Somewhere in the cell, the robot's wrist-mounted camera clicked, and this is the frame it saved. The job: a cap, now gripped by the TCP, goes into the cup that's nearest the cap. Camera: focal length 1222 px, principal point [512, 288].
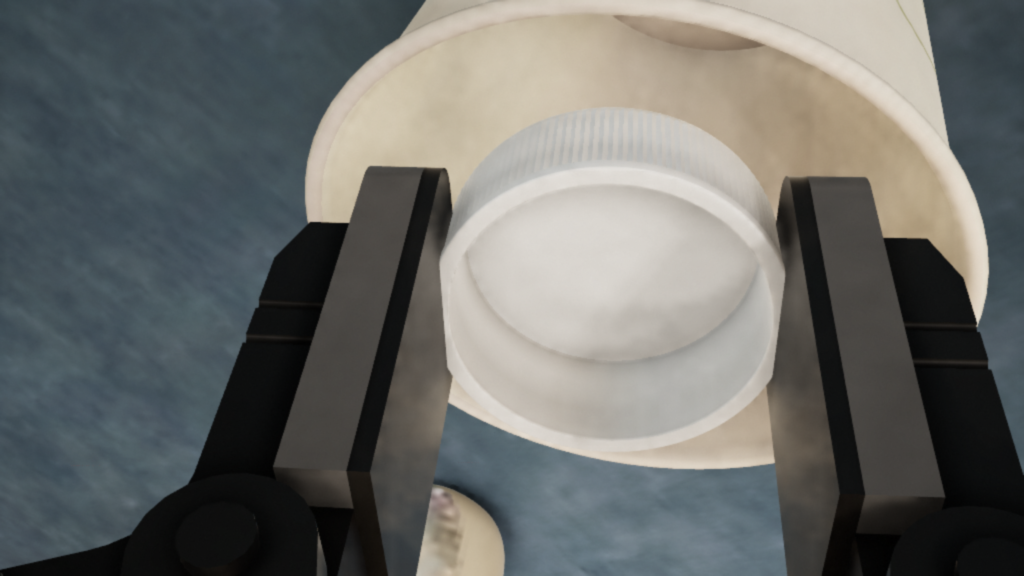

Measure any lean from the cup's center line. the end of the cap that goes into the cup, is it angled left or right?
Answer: left
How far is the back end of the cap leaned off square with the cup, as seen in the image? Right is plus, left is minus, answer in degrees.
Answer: 7°
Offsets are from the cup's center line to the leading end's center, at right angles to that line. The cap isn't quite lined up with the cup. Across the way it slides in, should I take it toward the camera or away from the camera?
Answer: away
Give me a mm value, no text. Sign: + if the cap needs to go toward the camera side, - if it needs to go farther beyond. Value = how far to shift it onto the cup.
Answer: -14.3
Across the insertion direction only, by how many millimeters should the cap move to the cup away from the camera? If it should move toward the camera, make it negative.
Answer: +14.3 mm
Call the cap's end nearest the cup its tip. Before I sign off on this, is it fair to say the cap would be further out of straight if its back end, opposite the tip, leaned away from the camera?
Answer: No
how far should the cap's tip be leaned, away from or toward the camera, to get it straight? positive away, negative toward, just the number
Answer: -12°
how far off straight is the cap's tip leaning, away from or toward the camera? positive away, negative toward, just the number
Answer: +12°
